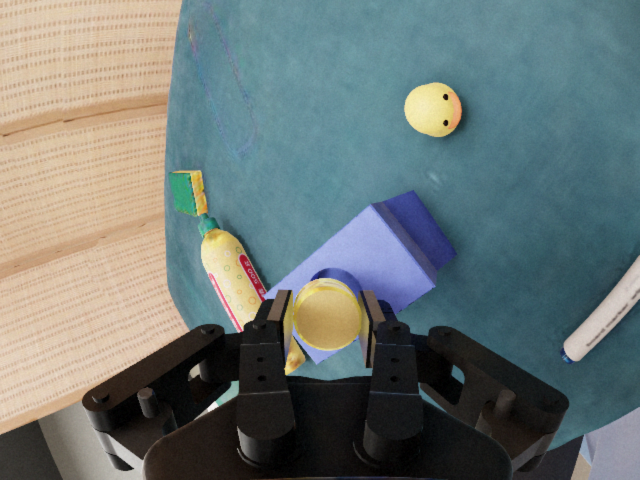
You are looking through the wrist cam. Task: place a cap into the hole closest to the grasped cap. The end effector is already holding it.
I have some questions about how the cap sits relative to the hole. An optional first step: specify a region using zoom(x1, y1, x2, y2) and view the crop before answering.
zoom(270, 230, 390, 350)
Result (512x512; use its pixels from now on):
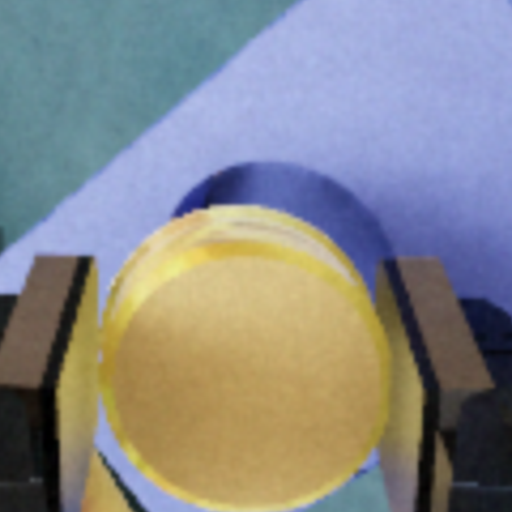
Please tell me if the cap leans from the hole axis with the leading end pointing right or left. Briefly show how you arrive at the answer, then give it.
Leading end at (238, 337)
20 mm back along its center line: (242, 378)
If it were straight, that would be at (174, 399)
The difference has a component of 63.2 px right
At about 8.74 px/mm, that's 63.2 / 8.74 = 7.2 mm
Its tail end leans asin(7.2 / 20) = 21° that way, so its leading end points left
Final answer: Left
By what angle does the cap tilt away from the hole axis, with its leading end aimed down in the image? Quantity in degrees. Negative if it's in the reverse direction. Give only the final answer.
9
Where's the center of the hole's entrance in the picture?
(276, 283)
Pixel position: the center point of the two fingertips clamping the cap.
(236, 355)
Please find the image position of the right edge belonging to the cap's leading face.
(374, 344)
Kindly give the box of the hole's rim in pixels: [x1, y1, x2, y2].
[158, 161, 400, 400]
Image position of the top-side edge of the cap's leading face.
(238, 202)
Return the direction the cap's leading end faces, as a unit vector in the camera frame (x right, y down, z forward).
[0.00, -0.01, 1.00]
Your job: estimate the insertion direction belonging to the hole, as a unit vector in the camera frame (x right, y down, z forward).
[0.36, -0.15, 0.92]
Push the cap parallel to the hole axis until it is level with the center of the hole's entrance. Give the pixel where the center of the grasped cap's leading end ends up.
(293, 284)
